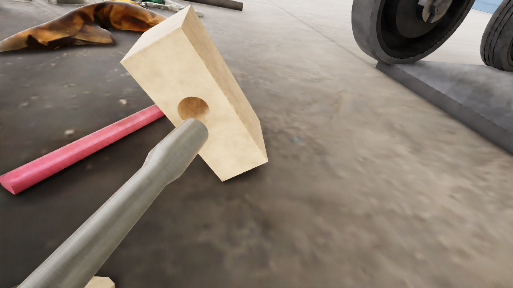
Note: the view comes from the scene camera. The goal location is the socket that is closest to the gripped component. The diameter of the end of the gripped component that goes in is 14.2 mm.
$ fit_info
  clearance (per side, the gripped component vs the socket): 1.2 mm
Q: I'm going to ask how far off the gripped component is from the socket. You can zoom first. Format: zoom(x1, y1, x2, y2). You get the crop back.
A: zoom(90, 60, 260, 230)
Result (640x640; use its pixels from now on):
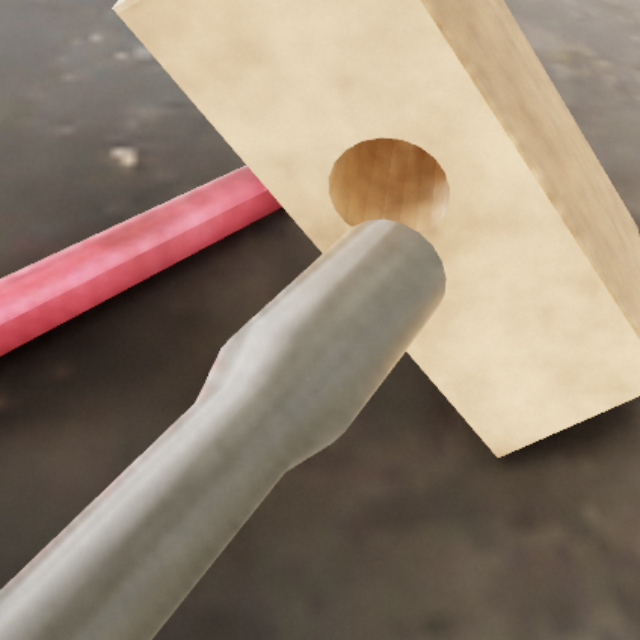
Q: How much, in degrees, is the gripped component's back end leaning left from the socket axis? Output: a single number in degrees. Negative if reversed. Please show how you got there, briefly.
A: Leading end at [390, 273]
50 mm back along its center line: [154, 533]
If it were straight, that would be at [343, 614]
The difference has a component of 198.2 px left
At about 12.88 px/mm, that's 198.2 / 12.88 = 15.4 mm
Its back end leans asin(15.4 / 50) = 18° that way, so its leading end points right
=> 18
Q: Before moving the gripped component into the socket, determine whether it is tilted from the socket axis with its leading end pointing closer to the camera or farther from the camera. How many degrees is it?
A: 6° farther
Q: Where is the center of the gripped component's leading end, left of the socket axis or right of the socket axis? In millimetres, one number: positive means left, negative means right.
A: -1.6
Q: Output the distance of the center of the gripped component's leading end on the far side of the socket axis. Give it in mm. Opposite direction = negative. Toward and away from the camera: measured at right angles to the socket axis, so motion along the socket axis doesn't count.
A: -2.2
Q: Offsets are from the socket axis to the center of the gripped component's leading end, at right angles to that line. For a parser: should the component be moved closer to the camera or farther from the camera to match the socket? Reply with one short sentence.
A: It should be moved farther from the camera.
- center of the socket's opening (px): [389, 191]
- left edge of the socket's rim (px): [328, 180]
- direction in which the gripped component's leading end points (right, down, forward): [0.17, -0.45, 0.88]
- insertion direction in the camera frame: [-0.11, -0.61, 0.79]
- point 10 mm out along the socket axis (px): [383, 228]
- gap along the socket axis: 23.2 mm
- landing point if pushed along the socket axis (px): [403, 179]
